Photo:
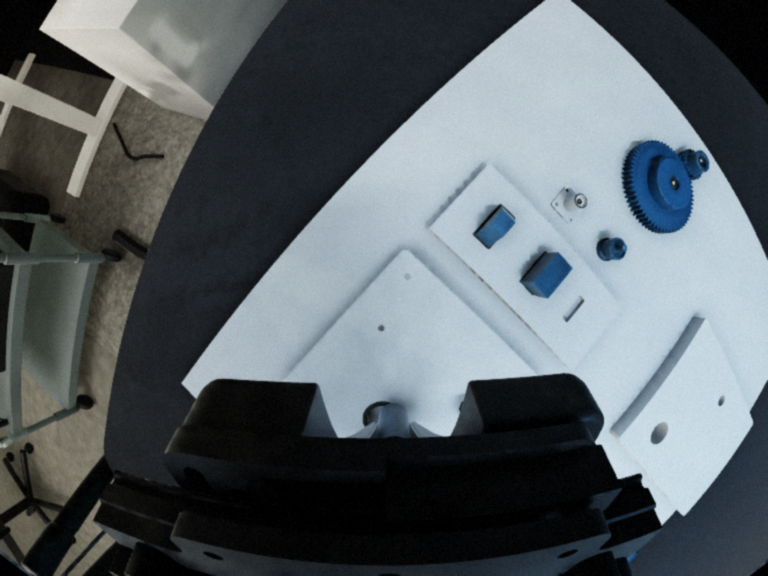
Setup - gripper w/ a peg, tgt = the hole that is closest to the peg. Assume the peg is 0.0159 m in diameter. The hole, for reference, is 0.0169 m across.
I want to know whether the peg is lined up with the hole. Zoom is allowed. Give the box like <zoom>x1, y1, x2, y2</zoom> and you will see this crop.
<zoom>330, 380, 430, 480</zoom>
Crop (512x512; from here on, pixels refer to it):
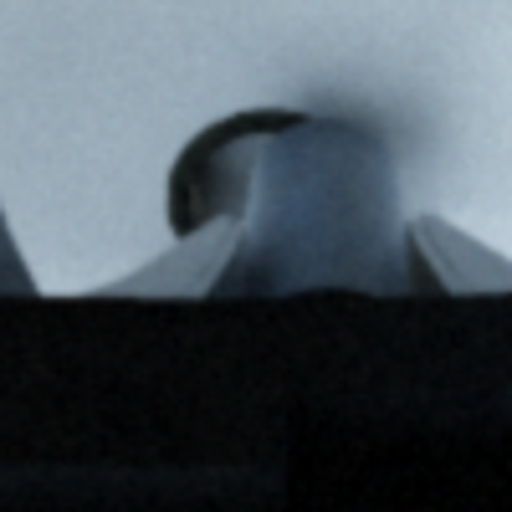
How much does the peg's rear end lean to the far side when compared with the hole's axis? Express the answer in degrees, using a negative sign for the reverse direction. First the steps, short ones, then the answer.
If it were straight, the peg would be seen about 24° from end-on
It's seen about 19° from end-on
Its rear end leans 24 - 19 = 5° to the near side, so its leading end points to the far side
Final answer: -5
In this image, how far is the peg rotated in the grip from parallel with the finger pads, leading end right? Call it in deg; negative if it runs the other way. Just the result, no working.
0
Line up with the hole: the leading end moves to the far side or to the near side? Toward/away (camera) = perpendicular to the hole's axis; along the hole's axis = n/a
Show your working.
Leading end at [326, 187], hole at [268, 204]
Gap along the axis ≈ 3.9 mm
Pushed straight in, it lands at [326, 172]
Its miss has a component of 33.6 px to the near side
Scale that way ≈ 8.27 px/mm
Offset = 33.6 / 8.27 = 4.1 mm
Final answer: far side
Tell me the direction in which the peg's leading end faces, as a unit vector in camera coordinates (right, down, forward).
[0.02, 0.04, 1.00]
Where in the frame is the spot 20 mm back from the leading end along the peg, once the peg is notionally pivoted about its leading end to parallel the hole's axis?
[325, 271]
